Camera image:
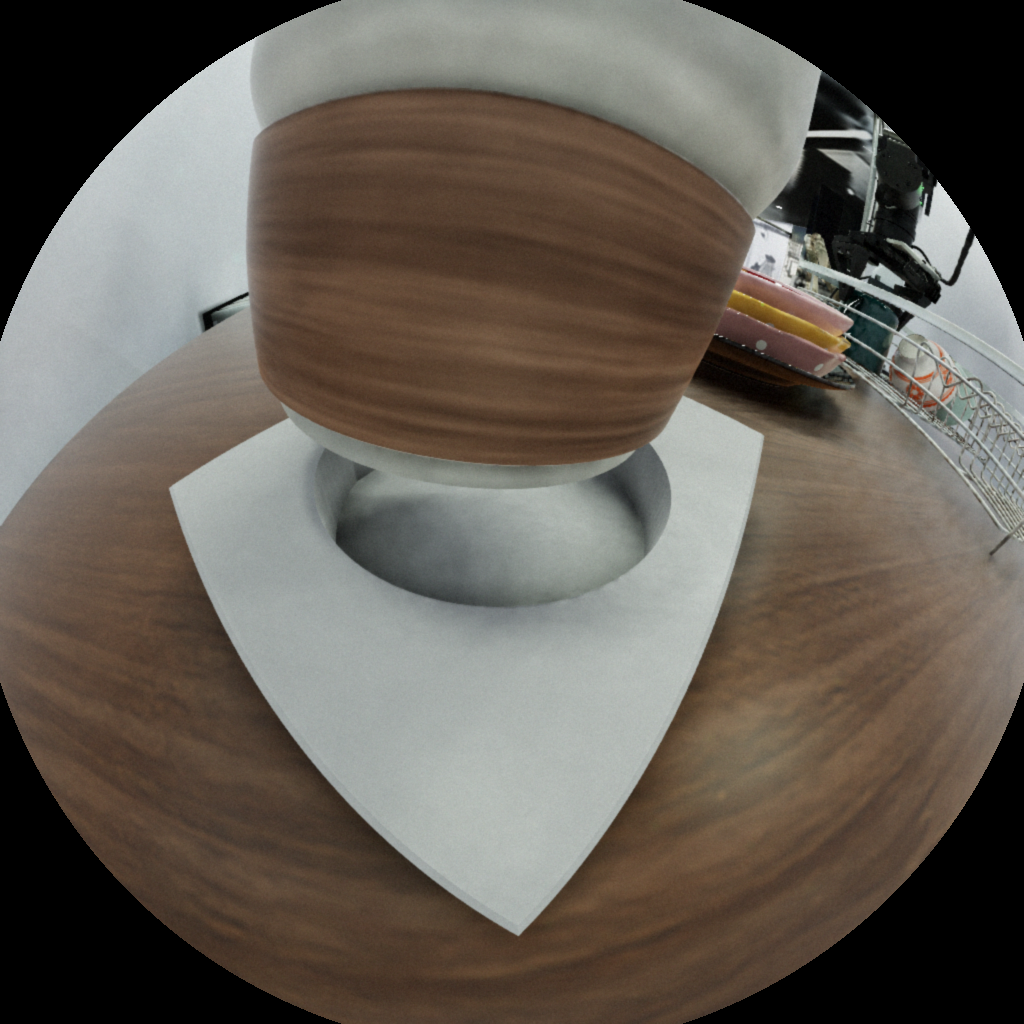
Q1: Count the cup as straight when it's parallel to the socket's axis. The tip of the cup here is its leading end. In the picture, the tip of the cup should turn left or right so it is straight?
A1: right

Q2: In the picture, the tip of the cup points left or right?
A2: left

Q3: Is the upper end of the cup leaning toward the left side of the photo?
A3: No

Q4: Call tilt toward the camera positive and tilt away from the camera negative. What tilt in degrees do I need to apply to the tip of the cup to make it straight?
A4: +3°

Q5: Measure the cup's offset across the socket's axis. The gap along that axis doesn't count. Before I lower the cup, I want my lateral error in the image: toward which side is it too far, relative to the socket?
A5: The left.

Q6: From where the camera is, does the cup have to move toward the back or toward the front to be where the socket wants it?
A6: front
